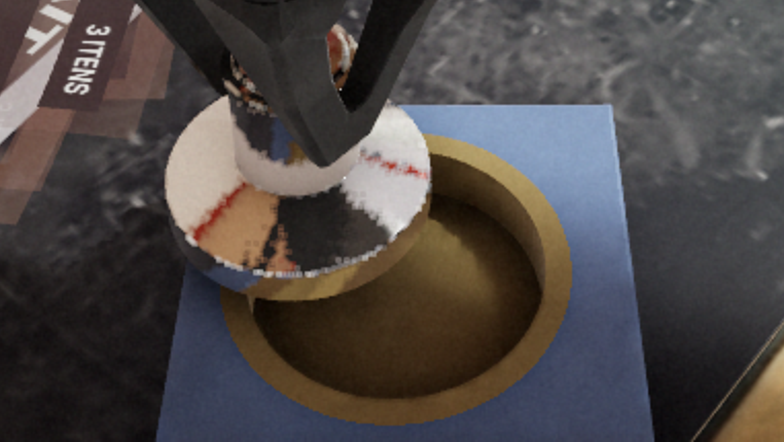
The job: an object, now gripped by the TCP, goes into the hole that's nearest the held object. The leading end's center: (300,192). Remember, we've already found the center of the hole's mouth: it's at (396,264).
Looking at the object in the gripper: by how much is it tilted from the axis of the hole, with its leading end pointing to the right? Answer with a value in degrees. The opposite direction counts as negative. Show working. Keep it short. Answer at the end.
Leading end at (300,192)
10 mm back along its center line: (298,162)
If it were straight, that would be at (297,162)
The difference has a component of 1.3 px to the right
At about 4.77 px/mm, that's 1.3 / 4.77 = 0.3 mm
Its tail end leans asin(0.3 / 10) = 2° that way, so its leading end points to the left
Answer: -2

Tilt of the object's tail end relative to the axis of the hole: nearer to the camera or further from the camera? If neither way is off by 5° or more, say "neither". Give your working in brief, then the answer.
If it were straight, the object would be seen about 39° from end-on
It's seen about 40° from end-on
Its tail end leans 40 - 39 = 1° further from the camera, so its leading end points nearer to the camera
Answer: neither

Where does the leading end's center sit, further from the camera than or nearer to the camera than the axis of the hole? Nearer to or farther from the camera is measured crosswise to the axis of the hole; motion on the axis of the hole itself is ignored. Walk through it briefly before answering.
Leading end at (300,192), hole at (396,264)
Gap along the axis ≈ 3.1 mm
Pushed straight in, it lands at (301,201)
Its miss has a component of 72.2 px further from the camera
Scale that way ≈ 3.77 px/mm
Offset = 72.2 / 3.77 = 19.2 mm
Answer: further

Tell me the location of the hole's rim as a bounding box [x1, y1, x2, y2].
[246, 150, 545, 399]

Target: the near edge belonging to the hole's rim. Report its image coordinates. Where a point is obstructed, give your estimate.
(411,398)

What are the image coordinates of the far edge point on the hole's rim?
(383,151)

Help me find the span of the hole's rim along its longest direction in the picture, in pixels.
299 px

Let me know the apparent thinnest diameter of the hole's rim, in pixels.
247 px

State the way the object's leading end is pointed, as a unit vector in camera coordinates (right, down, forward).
[-0.04, 0.75, 0.66]

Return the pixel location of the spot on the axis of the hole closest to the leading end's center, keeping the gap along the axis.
(396,255)

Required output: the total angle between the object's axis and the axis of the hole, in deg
2°
